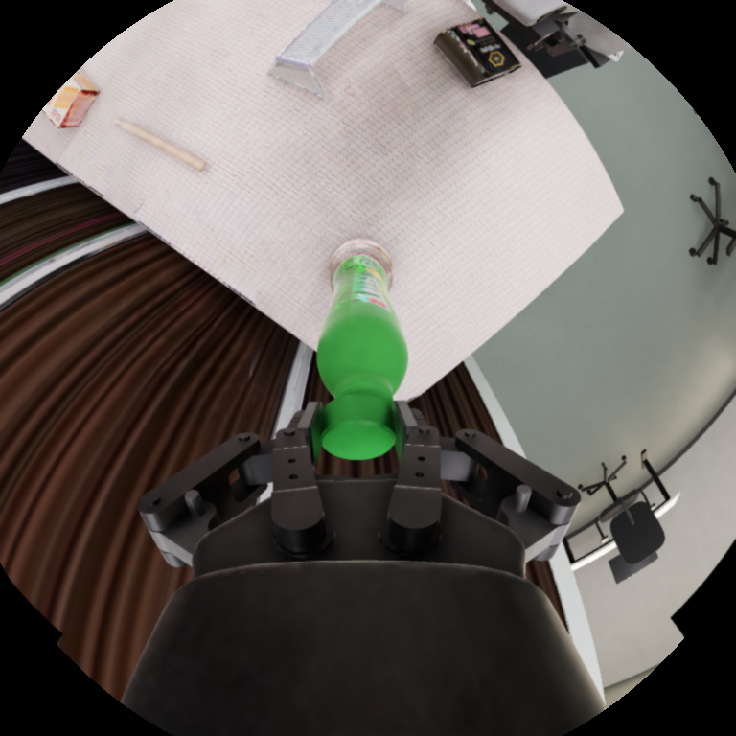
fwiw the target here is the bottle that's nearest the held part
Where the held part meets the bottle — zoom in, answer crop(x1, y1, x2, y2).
crop(320, 340, 440, 460)
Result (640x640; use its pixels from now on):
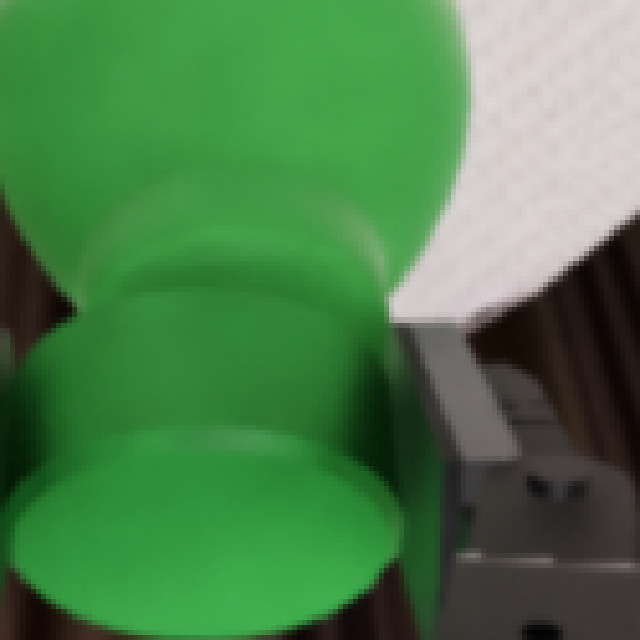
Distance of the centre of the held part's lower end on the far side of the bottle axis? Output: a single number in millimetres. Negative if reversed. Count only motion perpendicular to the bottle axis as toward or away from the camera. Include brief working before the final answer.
Leading end at [200, 411], bottle at [235, 363]
Gap along the axis ≈ 4.5 mm
Pushed straight on, it lands at [200, 381]
Its miss has a component of 17.8 px to the far side
Scale that way ≈ 6.8 px/mm
Offset = 17.8 / 6.8 = 2.6 mm
Final answer: +2.6
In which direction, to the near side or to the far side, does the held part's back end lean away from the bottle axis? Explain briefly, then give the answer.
If it were straight, the held part would be seen about 45° from end-on
It's seen about 54° from end-on
Its back end leans 54 - 45 = 9° to the far side, so its leading end points to the near side
Final answer: Far side
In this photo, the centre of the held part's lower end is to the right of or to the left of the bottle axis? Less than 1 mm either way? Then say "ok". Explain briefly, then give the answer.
Leading end at [200, 411], bottle at [235, 363]
Gap along the axis ≈ 4.5 mm
Pushed straight on, it lands at [200, 381]
Its miss has a component of 35.5 px left
Scale that way ≈ 9.39 px/mm
Offset = 35.5 / 9.39 = 3.8 mm
Final answer: Left
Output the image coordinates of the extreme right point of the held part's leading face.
[390, 406]
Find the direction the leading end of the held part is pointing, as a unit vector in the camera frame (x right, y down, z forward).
[-0.03, -0.70, 0.71]
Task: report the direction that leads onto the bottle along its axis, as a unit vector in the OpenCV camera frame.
[-0.03, -0.57, 0.82]
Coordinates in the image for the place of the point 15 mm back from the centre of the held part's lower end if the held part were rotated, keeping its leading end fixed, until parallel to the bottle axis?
[201, 518]
